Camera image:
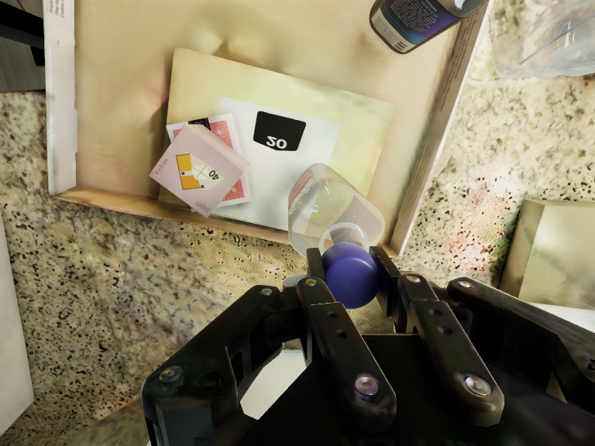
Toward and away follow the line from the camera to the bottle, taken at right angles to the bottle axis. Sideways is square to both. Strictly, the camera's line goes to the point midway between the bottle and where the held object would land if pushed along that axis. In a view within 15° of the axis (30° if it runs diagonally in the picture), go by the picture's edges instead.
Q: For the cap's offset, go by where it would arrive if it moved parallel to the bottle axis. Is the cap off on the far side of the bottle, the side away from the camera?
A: No
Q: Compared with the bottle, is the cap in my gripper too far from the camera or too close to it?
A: It's too close to the camera.
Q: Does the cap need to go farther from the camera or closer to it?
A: Farther from the camera, by 2.3 mm.
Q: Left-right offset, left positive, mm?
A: 4.3 mm
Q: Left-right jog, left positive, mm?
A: -4.3 mm
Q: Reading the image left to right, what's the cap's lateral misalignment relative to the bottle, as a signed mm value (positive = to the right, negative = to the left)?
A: -4.3 mm
